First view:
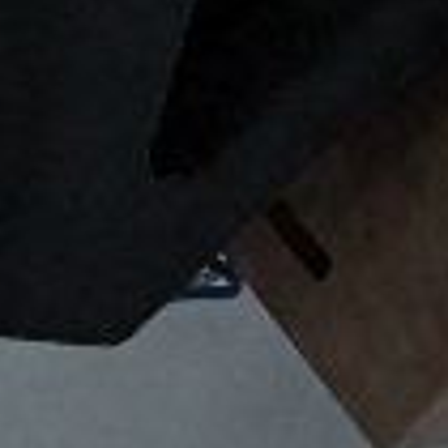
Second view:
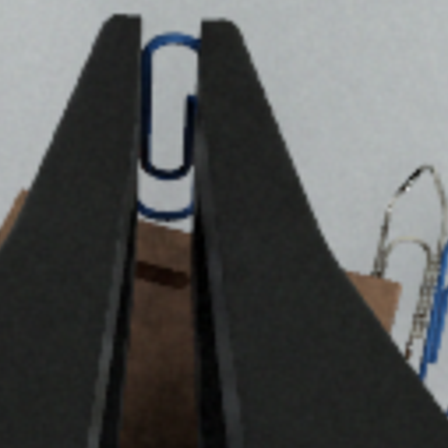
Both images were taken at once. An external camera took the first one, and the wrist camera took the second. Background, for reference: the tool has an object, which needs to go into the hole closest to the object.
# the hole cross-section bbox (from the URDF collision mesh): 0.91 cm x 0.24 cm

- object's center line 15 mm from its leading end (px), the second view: (167, 127)
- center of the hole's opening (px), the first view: (294, 234)
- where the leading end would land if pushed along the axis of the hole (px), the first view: (266, 267)
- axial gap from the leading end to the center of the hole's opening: 4 mm
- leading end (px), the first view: (229, 270)
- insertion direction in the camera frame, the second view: [-0.05, 0.82, 0.57]
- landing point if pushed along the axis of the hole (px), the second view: (163, 245)
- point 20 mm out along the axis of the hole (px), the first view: (107, 248)
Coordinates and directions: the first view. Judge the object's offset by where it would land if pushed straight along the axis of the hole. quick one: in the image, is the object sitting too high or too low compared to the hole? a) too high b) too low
b
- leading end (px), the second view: (164, 219)
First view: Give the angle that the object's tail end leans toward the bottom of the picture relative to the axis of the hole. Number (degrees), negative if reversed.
-3
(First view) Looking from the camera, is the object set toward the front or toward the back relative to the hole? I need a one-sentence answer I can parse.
It is set toward the back.
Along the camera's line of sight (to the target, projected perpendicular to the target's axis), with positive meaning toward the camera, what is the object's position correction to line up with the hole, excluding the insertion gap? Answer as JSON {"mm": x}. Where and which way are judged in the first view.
{"mm": 3}
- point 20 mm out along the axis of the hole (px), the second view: (152, 142)
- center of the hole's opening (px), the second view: (148, 272)
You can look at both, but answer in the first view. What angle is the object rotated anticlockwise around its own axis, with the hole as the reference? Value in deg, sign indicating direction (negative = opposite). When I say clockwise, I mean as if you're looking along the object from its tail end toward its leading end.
14
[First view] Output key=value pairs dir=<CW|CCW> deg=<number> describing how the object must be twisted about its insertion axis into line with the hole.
dir=CW deg=14
